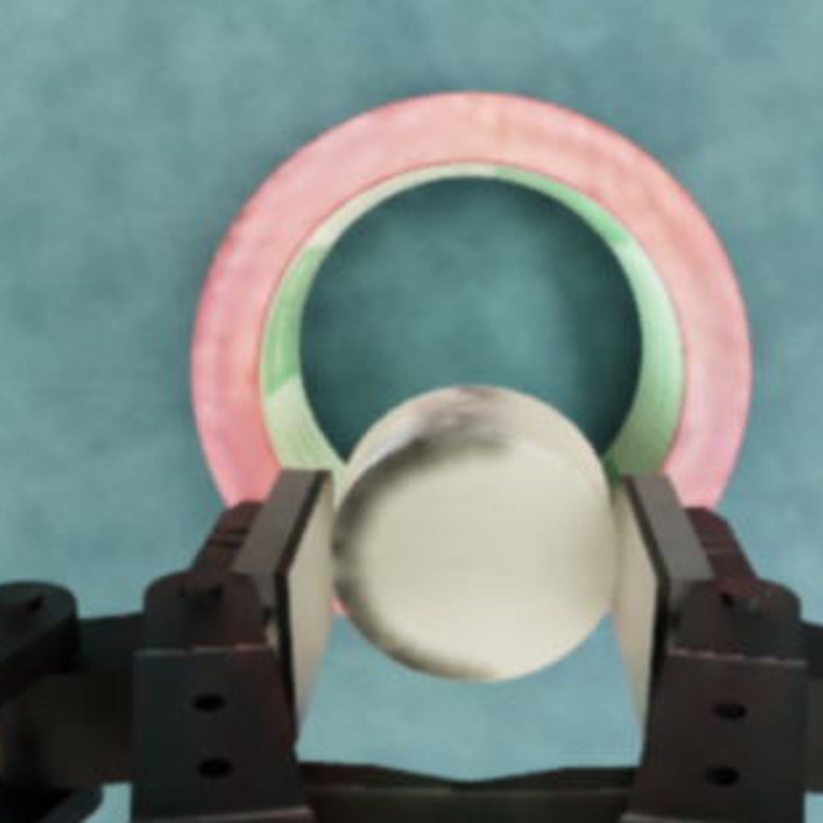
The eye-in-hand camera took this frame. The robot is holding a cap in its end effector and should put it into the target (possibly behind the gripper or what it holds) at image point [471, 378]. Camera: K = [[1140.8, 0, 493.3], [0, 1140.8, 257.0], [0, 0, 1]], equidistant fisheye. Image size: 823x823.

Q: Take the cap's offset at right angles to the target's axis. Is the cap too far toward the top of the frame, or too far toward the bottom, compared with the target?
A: Too far toward the bottom
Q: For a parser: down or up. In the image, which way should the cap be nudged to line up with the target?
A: up
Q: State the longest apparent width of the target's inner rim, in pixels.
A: 431 px
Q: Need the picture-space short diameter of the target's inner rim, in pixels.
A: 422 px
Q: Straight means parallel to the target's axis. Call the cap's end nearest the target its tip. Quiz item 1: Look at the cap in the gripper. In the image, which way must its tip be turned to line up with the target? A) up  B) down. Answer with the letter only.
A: B
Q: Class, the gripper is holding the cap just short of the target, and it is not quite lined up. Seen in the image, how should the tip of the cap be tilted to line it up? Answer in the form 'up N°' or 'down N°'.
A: down 13°
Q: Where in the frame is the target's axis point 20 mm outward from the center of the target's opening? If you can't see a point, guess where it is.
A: x=471, y=395
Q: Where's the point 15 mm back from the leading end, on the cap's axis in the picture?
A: x=473, y=555
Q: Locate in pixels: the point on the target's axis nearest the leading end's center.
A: x=471, y=403
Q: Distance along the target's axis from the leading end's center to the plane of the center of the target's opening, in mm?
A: Unclear from nearly end-on: roughly 21 to 42 mm. A side view would settle it.
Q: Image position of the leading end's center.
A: x=474, y=507
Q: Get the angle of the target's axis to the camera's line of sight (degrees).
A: 8°
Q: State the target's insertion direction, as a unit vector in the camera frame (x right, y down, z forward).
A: [-0.02, -0.03, 1.00]
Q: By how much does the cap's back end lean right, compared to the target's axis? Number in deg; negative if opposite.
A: -1
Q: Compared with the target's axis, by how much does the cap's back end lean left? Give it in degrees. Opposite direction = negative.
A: 1
